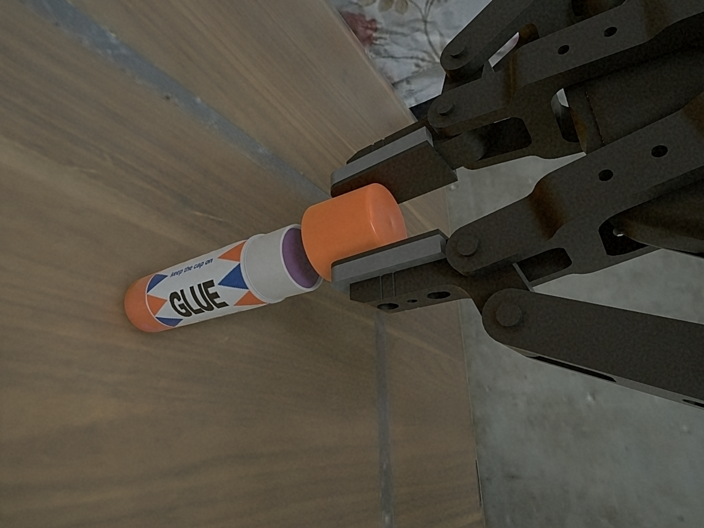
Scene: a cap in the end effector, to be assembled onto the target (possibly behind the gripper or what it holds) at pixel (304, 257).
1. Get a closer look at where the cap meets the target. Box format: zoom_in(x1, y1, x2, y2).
zoom_in(240, 160, 410, 330)
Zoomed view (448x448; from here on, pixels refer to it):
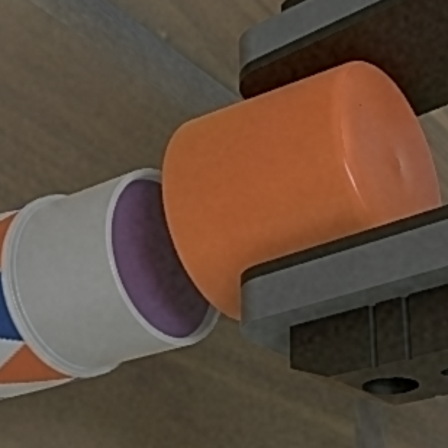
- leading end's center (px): (227, 219)
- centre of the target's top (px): (170, 255)
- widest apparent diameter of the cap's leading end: 210 px
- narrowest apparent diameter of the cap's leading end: 109 px
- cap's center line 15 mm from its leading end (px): (326, 187)
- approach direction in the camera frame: [-0.83, 0.23, 0.51]
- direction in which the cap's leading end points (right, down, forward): [-0.84, 0.24, 0.48]
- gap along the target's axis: 11.4 mm
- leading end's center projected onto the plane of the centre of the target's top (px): (160, 241)
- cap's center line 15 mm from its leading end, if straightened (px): (324, 188)
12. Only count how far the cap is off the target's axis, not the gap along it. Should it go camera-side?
No.
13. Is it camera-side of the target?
Yes.
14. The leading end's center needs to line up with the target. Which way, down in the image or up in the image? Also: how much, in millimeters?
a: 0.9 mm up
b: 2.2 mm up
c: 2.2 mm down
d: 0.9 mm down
c
